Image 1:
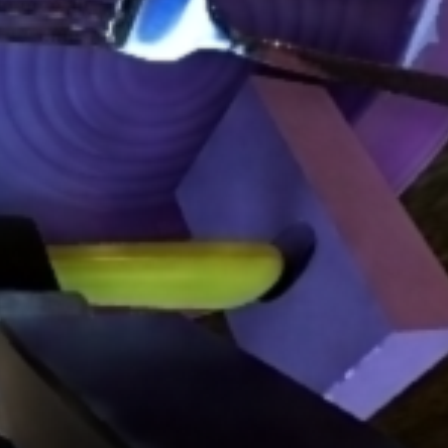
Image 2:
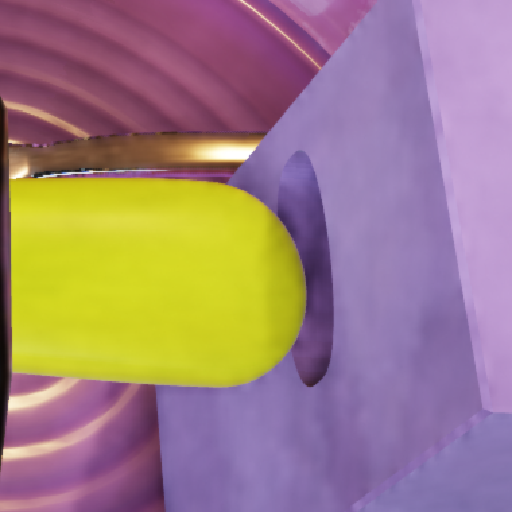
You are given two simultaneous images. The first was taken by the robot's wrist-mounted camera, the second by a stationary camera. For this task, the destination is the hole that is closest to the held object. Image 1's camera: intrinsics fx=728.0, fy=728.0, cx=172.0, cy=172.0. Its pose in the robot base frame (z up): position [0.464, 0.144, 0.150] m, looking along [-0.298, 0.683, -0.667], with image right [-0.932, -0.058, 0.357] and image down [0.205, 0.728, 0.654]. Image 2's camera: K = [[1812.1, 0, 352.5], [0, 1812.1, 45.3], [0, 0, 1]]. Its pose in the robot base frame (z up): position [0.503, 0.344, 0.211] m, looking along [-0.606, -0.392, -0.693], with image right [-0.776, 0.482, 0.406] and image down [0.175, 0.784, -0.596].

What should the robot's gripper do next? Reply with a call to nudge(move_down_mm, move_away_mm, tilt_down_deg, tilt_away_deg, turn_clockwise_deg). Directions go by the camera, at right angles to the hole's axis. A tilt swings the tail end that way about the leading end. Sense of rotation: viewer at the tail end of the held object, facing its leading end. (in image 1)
nudge(-3.4, -1.6, 1, -1, 0)
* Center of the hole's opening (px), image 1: x=282, y=262
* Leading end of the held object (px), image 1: x=274, y=276
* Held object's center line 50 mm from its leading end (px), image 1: x=90, y=273
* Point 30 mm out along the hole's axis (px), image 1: x=180, y=262
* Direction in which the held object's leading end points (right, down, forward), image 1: [0.86, 0.08, 0.50]
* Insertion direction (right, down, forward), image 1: [0.85, 0.07, 0.52]
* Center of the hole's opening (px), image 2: x=304, y=265
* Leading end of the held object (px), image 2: x=303, y=285
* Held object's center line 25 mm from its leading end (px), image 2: x=82, y=274
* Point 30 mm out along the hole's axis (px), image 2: x=43, y=248
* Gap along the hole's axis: 1.4 mm
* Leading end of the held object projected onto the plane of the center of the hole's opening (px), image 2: x=314, y=286
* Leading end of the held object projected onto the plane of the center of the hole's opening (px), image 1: x=279, y=275
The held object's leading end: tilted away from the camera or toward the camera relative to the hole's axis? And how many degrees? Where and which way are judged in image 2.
Toward, 1 degree
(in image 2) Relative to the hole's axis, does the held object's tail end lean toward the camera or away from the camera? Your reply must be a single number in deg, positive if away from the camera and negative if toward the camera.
1
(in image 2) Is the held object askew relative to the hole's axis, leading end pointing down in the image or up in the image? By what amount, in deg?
Up, 1 degree
